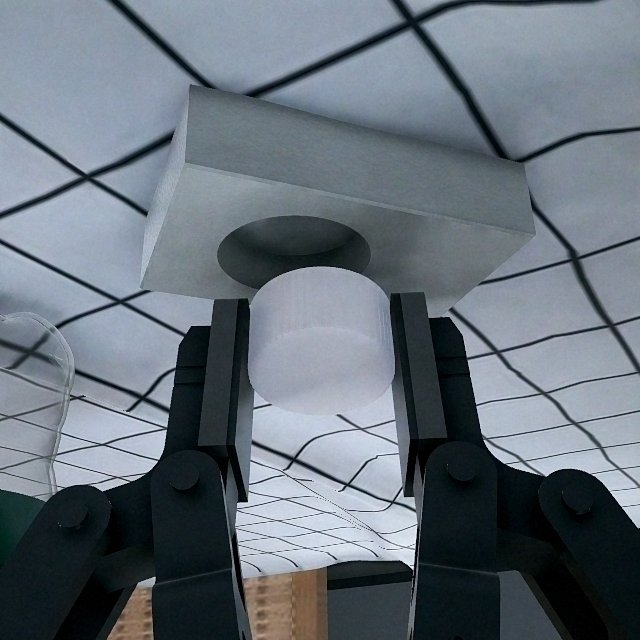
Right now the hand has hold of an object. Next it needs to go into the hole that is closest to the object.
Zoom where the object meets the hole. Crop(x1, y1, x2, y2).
crop(180, 80, 520, 420)
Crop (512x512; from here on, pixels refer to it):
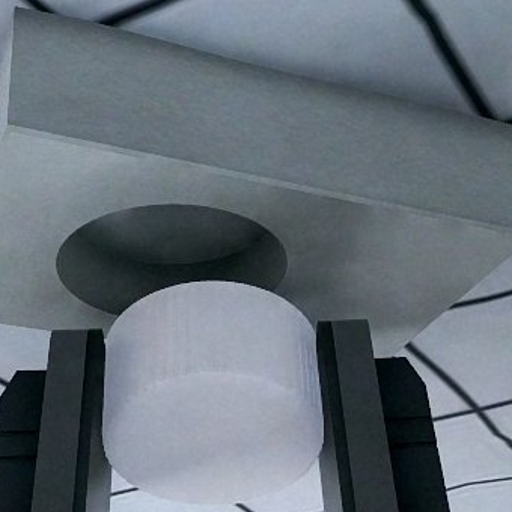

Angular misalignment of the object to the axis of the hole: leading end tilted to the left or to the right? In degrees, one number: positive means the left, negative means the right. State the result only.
0

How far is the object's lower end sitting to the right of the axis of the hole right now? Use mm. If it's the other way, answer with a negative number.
+5

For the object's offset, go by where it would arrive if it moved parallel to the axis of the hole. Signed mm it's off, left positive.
-5 mm

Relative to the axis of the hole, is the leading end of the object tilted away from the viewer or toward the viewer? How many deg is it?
15° away

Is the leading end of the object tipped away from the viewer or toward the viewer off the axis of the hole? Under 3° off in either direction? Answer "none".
away

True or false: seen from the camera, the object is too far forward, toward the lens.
False

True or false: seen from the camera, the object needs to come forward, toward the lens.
True
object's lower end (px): [211, 354]
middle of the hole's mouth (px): [172, 268]
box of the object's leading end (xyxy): [104, 279, 317, 419]
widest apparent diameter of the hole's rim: 231 px
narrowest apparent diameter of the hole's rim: 117 px
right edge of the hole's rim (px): [287, 266]
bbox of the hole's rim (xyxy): [55, 204, 287, 322]
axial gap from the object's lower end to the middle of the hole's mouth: 7 mm
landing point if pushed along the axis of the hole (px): [210, 310]
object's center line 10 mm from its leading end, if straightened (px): [212, 417]
